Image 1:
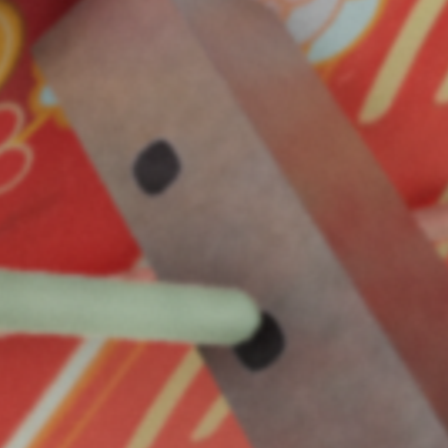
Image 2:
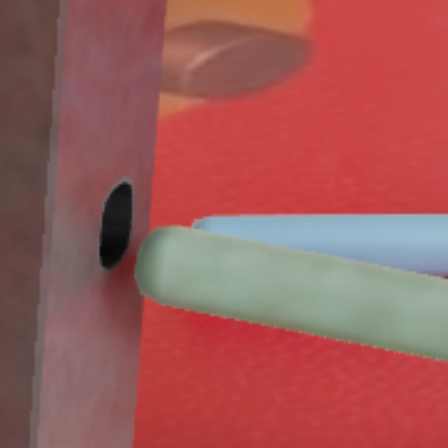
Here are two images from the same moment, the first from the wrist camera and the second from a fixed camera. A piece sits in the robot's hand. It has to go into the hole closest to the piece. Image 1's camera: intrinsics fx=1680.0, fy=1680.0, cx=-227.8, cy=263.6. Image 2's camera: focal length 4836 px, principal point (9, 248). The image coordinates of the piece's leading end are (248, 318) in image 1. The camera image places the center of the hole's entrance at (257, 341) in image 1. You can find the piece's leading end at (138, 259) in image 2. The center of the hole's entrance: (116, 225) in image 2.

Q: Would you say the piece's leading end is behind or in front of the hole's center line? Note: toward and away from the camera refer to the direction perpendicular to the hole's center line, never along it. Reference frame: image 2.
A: in front

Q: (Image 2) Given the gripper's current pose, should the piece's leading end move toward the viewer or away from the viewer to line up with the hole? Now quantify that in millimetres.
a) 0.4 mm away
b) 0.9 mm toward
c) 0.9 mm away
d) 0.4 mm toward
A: c

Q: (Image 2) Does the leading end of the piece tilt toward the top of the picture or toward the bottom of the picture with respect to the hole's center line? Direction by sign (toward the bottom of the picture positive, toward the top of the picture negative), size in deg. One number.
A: -1

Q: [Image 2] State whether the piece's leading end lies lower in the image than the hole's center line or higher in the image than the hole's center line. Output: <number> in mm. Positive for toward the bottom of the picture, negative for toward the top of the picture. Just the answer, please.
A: 2.3

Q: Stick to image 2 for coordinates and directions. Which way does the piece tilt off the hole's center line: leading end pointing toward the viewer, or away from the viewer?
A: toward

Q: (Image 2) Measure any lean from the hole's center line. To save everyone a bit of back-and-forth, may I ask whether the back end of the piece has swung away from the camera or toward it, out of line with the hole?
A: Away
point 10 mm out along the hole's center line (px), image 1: (213, 331)
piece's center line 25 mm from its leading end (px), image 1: (87, 306)
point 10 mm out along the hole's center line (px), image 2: (234, 247)
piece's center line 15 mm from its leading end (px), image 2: (325, 296)
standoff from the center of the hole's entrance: 2.6 mm
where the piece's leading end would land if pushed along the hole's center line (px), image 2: (107, 253)
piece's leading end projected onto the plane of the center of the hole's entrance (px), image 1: (259, 320)
